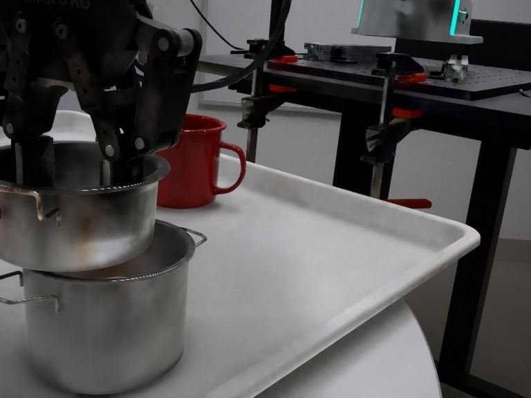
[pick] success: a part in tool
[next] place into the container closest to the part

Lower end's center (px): [73, 241]
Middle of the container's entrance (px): [108, 243]
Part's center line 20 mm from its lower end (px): [72, 207]
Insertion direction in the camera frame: [-0.08, 0.95, 0.31]
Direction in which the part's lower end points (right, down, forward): [-0.08, 0.95, 0.30]
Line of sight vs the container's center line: 67°
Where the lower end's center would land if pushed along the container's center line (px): [73, 244]
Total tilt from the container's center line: 0°
